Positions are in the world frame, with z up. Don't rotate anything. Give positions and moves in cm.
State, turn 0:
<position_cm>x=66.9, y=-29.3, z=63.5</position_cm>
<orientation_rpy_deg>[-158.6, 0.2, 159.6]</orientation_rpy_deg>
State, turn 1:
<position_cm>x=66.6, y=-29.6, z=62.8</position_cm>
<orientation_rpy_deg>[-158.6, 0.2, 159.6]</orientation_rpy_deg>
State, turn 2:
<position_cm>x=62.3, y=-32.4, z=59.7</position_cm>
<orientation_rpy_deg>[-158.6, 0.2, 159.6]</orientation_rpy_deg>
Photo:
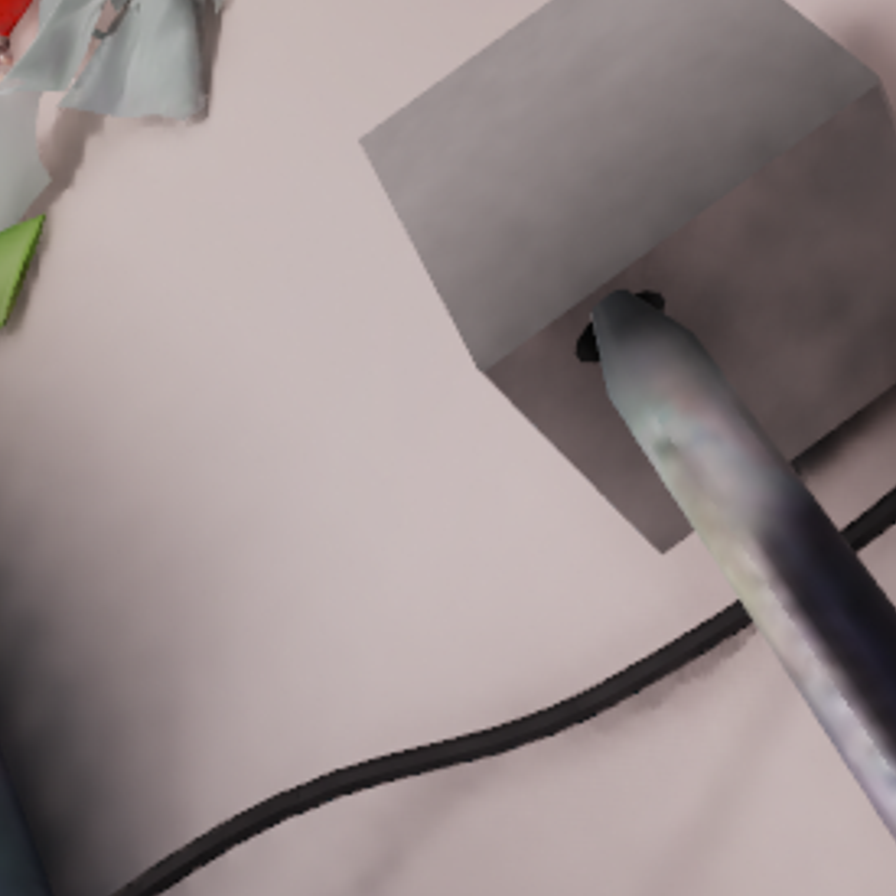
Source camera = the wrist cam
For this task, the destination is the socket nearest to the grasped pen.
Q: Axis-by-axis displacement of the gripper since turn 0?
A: x=-4.6, y=-3.1, z=-3.8

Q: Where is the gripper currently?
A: x=62.3, y=-32.4, z=59.7
